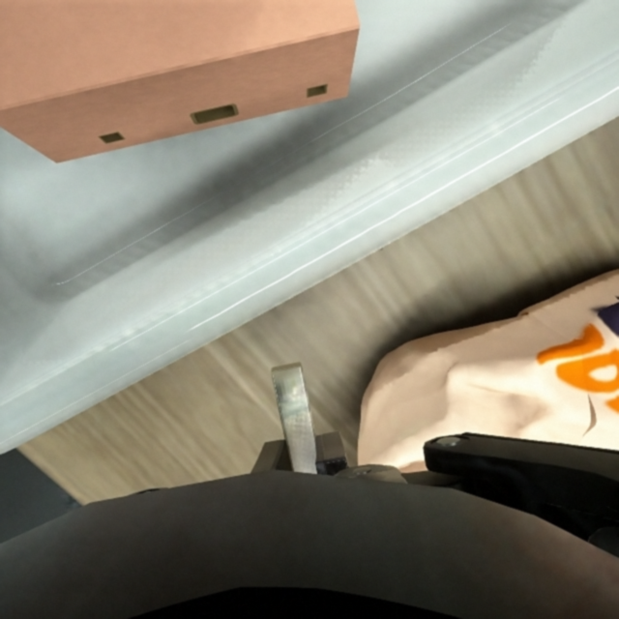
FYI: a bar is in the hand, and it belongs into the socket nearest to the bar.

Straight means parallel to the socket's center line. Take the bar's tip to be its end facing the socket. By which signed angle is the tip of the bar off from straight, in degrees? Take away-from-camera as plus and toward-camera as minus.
-10°
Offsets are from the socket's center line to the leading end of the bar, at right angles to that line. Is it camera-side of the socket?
No.
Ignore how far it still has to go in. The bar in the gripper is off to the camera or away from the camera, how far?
Away from the camera, 1.8 mm.
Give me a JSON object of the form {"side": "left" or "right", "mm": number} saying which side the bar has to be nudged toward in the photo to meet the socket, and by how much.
{"side": "left", "mm": 3.6}
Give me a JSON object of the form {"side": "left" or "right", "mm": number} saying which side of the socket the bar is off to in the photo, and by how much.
{"side": "right", "mm": 3.6}
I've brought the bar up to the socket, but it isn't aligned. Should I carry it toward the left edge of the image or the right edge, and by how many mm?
The left edge, 3.6 mm
